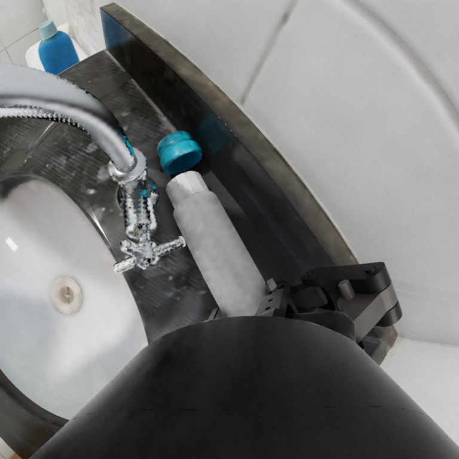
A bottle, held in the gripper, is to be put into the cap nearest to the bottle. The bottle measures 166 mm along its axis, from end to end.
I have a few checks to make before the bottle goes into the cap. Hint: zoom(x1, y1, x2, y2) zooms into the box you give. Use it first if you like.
zoom(60, 90, 260, 290)
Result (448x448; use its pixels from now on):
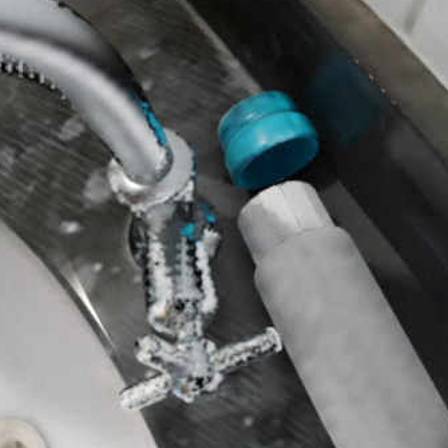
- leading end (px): [276, 208]
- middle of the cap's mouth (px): [278, 163]
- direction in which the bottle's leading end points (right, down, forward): [-0.47, -0.85, 0.25]
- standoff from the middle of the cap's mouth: 17.0 mm
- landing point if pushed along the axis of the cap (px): [258, 173]
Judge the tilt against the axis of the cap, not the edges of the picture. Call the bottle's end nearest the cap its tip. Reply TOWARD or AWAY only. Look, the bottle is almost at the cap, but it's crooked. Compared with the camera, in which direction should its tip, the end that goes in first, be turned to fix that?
TOWARD
